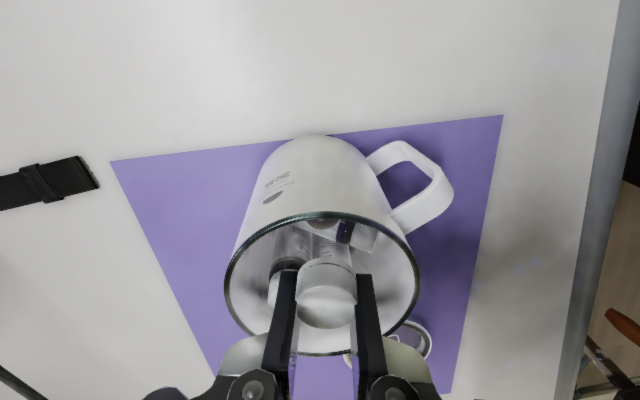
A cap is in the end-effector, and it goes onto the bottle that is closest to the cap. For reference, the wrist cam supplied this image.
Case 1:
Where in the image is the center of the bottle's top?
(322, 215)

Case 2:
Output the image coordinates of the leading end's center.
(326, 279)

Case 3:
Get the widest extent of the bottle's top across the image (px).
36

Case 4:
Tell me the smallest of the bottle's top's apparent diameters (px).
30

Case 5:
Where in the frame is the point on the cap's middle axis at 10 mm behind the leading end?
(326, 300)

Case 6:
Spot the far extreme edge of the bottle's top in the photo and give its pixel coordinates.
(323, 229)

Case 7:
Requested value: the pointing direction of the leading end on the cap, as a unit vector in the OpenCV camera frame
[0.03, -0.50, 0.87]

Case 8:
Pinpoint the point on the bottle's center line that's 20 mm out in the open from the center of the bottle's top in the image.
(324, 242)

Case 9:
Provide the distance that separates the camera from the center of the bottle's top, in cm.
13.4 cm

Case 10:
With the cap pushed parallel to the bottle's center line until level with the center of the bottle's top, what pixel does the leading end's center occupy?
(322, 228)

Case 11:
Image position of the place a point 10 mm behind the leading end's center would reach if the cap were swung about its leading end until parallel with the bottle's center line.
(328, 300)

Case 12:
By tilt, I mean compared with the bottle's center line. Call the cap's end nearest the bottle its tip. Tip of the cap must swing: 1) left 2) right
1

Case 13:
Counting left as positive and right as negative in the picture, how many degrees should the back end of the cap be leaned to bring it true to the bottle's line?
-4°

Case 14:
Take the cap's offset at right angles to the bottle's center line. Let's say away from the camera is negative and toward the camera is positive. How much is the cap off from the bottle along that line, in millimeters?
-7.0 mm

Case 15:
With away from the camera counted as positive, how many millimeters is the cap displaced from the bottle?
7.0 mm

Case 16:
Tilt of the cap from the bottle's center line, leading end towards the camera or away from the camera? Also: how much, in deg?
0°

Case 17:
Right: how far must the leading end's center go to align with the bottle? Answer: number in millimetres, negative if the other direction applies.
0.5

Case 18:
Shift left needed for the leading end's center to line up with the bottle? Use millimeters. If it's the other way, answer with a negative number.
-0.5

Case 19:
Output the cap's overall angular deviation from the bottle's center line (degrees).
4
